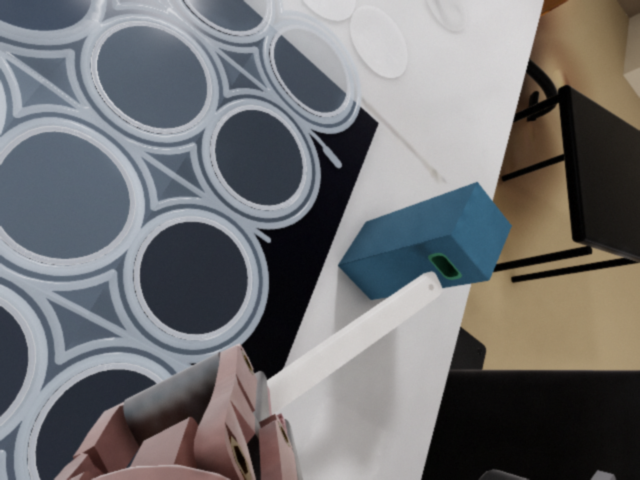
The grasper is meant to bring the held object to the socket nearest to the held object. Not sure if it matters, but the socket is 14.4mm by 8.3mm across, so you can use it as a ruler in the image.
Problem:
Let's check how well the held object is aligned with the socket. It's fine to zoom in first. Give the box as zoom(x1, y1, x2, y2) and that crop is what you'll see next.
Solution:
zoom(350, 220, 500, 370)
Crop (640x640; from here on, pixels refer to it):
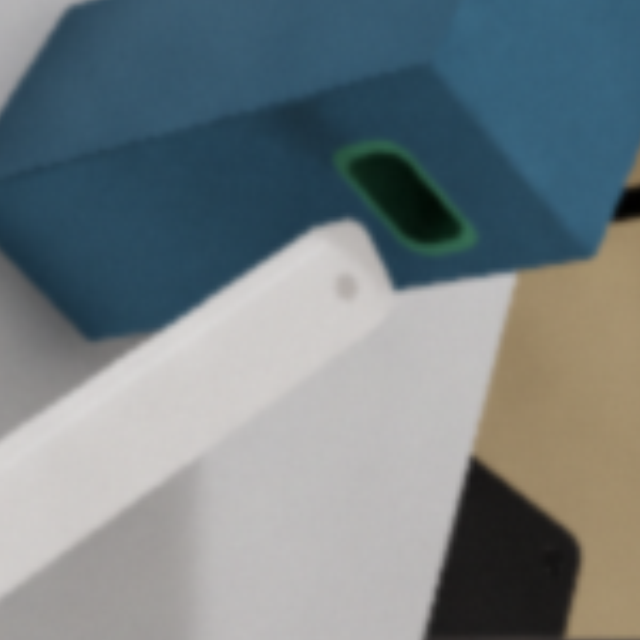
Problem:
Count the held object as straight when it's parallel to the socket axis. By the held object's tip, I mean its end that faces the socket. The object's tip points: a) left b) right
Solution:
b
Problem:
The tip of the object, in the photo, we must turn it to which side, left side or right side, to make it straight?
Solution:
left
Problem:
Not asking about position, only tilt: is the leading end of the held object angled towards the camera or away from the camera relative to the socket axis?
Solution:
away
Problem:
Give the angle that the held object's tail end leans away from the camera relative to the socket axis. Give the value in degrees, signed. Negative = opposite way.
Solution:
-8.0
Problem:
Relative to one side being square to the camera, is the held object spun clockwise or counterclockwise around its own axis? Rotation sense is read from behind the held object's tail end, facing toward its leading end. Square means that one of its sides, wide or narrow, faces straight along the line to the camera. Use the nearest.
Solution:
clockwise
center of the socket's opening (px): [404, 198]
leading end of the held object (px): [370, 260]
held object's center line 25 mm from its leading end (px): [213, 369]
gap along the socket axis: 10 mm
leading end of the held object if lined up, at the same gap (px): [374, 262]
